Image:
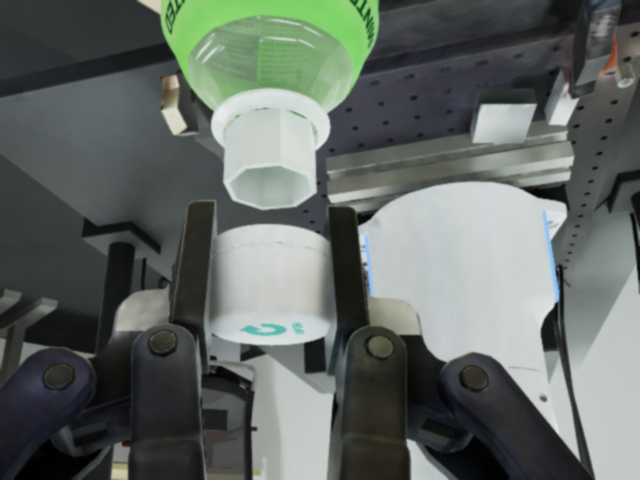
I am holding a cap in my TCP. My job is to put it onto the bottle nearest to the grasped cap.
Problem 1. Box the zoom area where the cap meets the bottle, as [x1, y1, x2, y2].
[100, 130, 400, 430]
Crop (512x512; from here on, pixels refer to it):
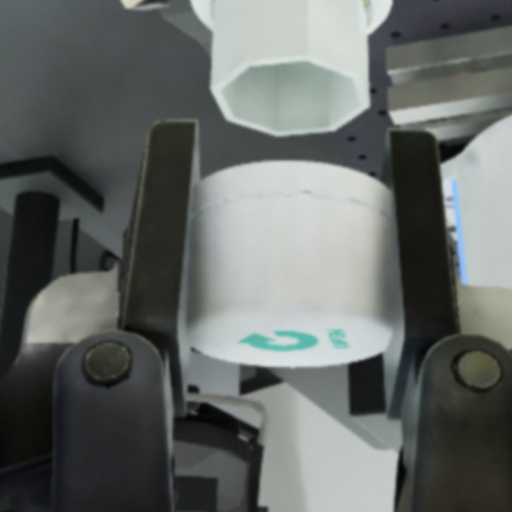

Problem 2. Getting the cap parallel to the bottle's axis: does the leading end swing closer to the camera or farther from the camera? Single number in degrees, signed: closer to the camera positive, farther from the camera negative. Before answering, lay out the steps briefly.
If it were straight, the cap would be seen about 65° from end-on
It's seen about 66° from end-on
Its back end leans 66 - 65 = 1° farther from the camera, so its leading end points closer to the camera
Answer: -1

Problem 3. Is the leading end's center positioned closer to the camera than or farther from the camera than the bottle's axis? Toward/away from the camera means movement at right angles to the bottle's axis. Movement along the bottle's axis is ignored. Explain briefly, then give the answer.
Leading end at [292, 202], bottle at [291, 98]
Gap along the axis ≈ 18.8 mm
Pushed straight on, it lands at [292, 90]
Its miss has a component of 8.1 px closer to the camera
Scale that way ≈ 3.34 px/mm
Offset = 8.1 / 3.34 = 2.4 mm
Answer: closer

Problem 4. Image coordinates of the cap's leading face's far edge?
[292, 240]

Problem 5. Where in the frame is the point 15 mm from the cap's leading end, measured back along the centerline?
[291, 302]

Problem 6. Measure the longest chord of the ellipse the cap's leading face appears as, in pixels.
208

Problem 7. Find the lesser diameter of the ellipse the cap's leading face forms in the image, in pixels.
83

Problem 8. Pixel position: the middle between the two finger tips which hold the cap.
[291, 168]

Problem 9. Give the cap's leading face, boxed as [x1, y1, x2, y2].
[187, 157, 395, 240]

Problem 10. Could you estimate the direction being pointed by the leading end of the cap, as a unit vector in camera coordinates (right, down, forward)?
[-0.02, -0.91, 0.41]
